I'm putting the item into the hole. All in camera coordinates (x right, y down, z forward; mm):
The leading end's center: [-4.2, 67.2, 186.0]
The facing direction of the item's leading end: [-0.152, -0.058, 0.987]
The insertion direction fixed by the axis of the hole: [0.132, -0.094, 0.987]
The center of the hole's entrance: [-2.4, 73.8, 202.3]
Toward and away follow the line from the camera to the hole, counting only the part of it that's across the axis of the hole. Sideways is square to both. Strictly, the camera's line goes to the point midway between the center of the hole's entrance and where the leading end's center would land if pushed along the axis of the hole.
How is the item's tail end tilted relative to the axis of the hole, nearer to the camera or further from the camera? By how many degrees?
Nearer, 7°
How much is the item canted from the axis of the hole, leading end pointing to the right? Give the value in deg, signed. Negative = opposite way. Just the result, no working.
-15
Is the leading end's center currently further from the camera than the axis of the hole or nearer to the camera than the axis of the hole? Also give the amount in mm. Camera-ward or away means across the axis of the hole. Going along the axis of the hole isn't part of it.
Nearer, 7.8 mm
